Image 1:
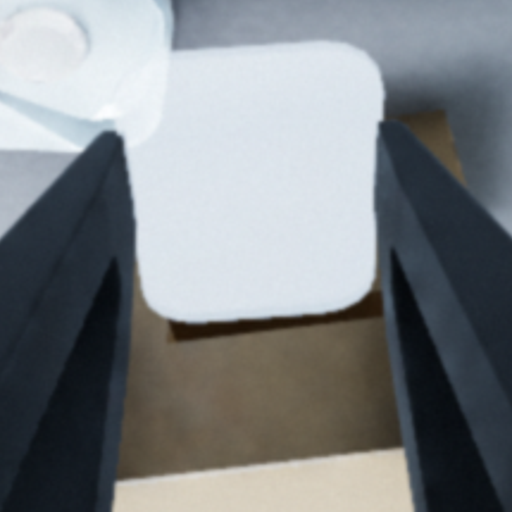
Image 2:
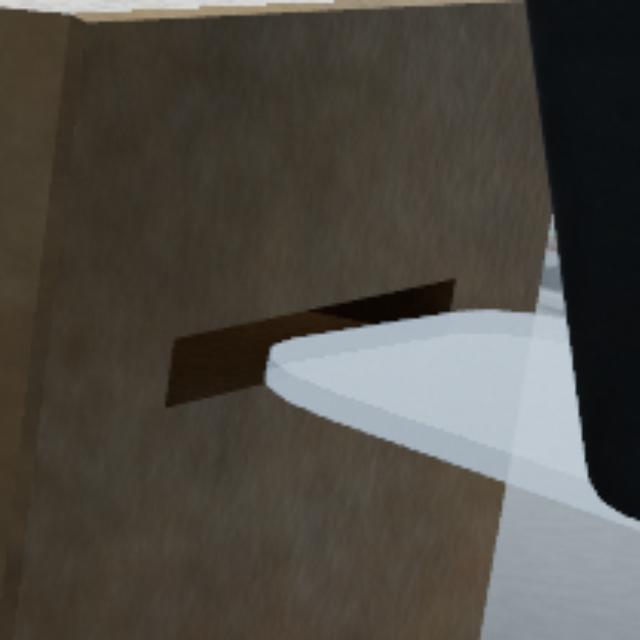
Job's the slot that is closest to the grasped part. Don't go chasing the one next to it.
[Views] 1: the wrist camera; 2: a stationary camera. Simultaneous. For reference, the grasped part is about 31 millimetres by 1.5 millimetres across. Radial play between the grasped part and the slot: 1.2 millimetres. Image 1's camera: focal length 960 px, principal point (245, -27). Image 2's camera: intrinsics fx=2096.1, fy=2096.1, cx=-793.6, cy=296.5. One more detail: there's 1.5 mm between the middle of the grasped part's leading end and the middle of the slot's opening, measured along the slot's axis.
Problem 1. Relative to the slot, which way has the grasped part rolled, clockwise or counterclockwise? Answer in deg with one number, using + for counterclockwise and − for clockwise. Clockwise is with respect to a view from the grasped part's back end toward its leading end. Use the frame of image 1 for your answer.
1

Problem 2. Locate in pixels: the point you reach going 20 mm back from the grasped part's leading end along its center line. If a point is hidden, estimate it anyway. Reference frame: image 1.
(255, 215)

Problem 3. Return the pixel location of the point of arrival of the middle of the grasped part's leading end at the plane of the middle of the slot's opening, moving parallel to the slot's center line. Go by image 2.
(348, 331)

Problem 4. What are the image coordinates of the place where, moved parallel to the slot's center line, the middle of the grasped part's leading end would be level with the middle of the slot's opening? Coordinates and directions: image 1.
(261, 318)

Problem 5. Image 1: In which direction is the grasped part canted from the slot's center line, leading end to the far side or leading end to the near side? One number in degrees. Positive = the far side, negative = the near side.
-5

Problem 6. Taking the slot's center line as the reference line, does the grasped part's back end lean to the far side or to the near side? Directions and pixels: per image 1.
far side

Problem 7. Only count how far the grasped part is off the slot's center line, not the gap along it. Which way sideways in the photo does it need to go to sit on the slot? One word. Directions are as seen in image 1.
right

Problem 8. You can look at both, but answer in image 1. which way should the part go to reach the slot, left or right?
right

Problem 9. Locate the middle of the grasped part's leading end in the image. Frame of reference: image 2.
(373, 336)

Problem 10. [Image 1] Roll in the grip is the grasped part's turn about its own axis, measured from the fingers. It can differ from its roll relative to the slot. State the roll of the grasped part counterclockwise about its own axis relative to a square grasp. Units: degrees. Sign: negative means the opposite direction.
3

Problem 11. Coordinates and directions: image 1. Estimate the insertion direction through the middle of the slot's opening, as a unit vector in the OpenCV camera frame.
[0.14, 0.75, 0.64]

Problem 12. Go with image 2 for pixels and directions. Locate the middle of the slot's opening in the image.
(321, 338)

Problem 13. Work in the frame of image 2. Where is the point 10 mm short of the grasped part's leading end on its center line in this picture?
(544, 390)

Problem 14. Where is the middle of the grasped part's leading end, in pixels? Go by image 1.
(260, 313)

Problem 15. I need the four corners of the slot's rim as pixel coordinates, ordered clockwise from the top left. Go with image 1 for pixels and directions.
(167, 317), (402, 287), (407, 313), (166, 343)

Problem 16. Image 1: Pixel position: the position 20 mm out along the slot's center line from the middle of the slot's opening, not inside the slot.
(267, 232)

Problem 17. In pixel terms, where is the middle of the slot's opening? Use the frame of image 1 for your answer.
(285, 315)

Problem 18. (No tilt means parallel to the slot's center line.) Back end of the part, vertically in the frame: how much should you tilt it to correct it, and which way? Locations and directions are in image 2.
6°, up

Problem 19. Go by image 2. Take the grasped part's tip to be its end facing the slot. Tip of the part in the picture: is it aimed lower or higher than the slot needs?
higher

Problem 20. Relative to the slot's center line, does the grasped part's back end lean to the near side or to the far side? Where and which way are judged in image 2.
near side

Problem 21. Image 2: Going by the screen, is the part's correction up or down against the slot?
The correction is down on the screen.

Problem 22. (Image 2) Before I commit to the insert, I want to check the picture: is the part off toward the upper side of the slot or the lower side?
It's off toward the upper side in the picture.
